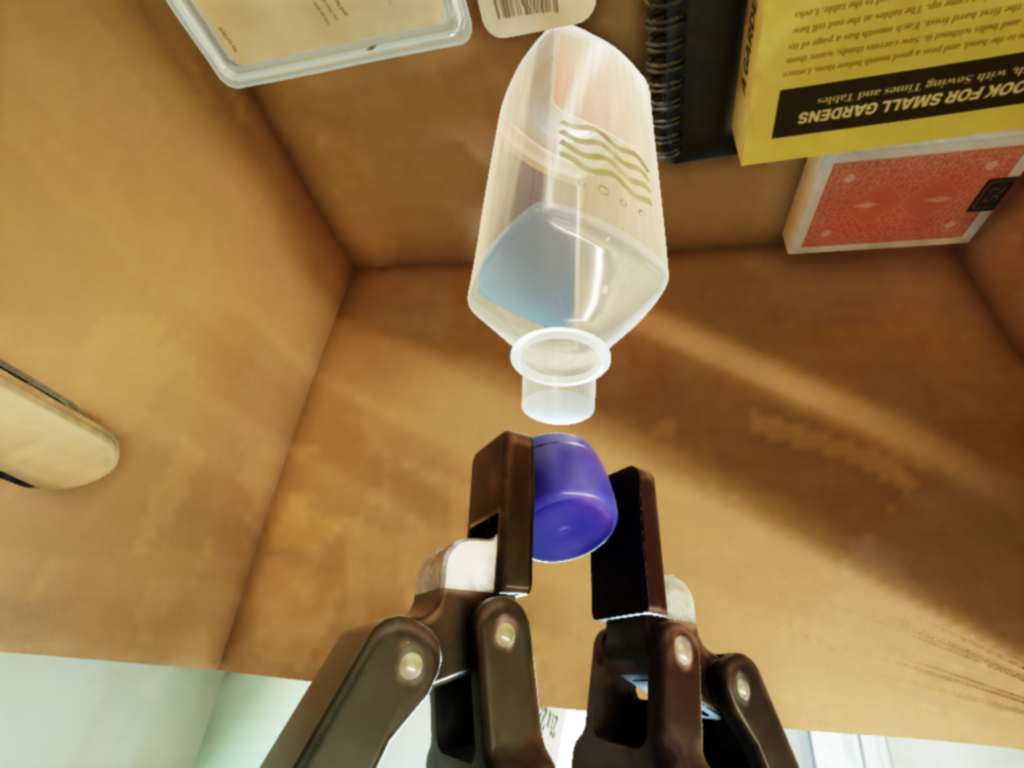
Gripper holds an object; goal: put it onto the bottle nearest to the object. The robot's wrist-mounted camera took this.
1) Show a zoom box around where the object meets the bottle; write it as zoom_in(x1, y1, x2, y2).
zoom_in(430, 350, 670, 590)
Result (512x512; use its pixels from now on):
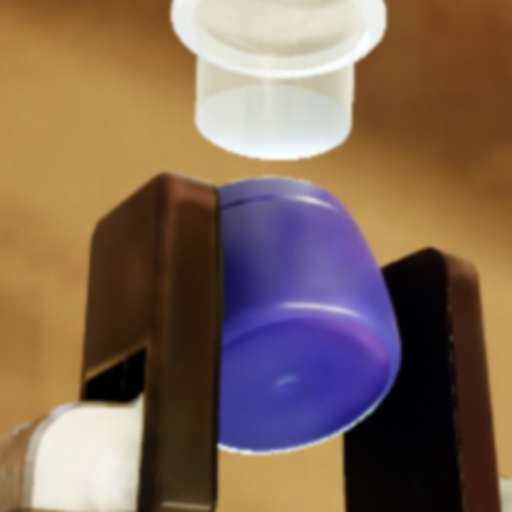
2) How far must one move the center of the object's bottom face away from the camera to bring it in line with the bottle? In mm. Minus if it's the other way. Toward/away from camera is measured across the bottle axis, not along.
0.0
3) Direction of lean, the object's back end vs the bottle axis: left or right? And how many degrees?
15° right
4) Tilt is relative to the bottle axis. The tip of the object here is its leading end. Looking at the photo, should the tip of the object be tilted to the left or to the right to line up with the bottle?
To the right.
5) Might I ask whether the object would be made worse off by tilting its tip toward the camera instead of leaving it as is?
No
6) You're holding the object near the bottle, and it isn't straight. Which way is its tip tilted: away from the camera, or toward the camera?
away
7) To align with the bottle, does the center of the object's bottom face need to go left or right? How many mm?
2.2 mm right
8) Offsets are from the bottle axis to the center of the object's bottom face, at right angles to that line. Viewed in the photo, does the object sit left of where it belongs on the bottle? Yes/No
Yes
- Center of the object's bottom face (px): (250, 255)
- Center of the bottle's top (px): (272, 124)
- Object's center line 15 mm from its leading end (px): (275, 341)
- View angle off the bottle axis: 61°
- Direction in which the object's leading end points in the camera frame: [-0.16, -0.58, 0.80]
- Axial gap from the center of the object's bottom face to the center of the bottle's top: 20.6 mm
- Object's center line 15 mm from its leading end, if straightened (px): (244, 364)
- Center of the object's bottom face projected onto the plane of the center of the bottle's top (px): (257, 124)
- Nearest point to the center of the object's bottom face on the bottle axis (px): (266, 256)
